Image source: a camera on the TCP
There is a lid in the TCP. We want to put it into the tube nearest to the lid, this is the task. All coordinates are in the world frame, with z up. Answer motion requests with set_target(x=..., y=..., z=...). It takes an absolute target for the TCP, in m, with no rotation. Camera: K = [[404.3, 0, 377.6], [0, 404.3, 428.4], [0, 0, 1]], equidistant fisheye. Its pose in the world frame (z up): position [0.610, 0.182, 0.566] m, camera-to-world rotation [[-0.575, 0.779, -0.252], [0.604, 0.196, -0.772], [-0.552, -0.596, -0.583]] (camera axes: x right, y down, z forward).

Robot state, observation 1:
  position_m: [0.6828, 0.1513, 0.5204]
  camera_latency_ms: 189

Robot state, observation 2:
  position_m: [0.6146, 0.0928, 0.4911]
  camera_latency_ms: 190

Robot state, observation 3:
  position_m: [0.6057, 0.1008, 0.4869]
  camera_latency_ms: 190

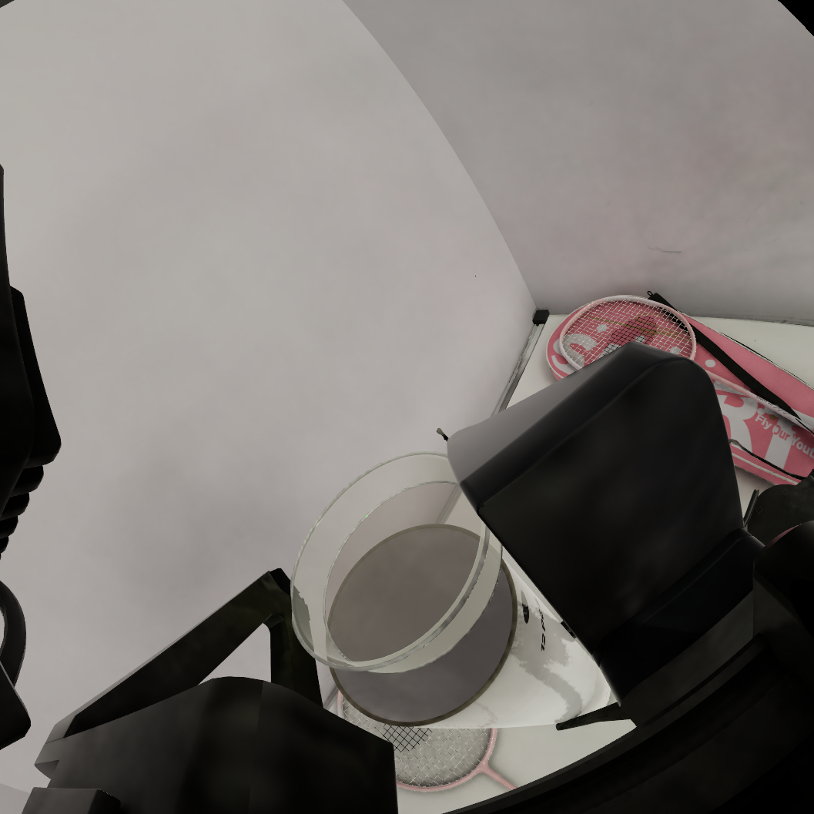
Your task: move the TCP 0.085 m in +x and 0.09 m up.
set_target(x=0.6907, y=0.1008, z=0.5769)
